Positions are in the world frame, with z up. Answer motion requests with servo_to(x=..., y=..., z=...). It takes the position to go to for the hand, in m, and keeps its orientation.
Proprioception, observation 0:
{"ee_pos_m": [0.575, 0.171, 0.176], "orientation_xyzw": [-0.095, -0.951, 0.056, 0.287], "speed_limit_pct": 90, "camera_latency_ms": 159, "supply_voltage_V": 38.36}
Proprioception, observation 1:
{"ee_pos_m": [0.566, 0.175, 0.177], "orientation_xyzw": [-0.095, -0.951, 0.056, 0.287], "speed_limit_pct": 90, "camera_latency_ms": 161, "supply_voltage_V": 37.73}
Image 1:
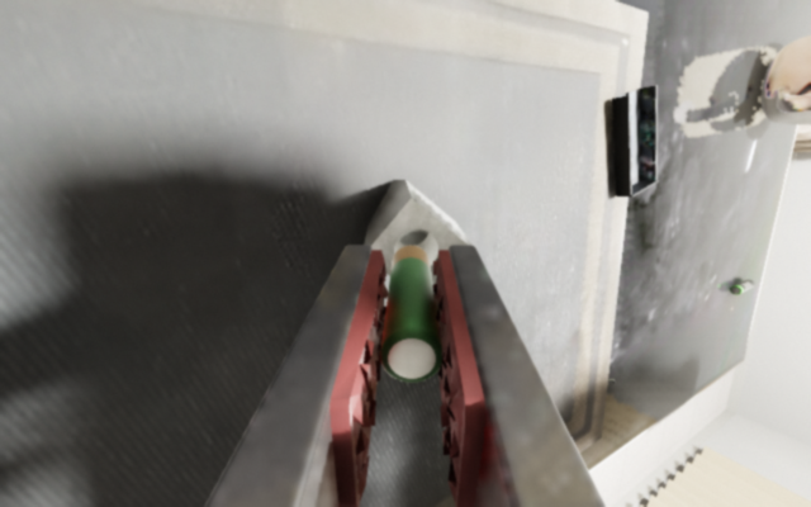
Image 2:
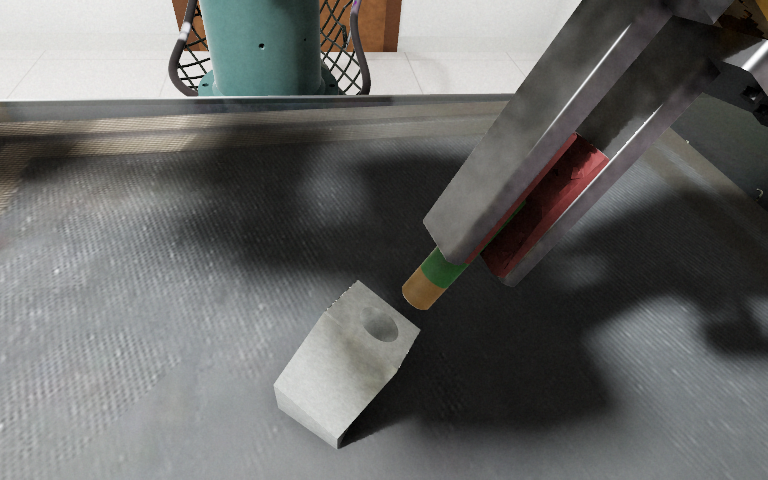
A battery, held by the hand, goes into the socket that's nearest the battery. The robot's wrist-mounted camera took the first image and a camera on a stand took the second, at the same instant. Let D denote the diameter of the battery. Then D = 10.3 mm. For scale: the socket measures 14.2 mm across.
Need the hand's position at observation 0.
[0.575, 0.171, 0.176]
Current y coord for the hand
0.175 m
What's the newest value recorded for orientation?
[-0.095, -0.951, 0.056, 0.287]
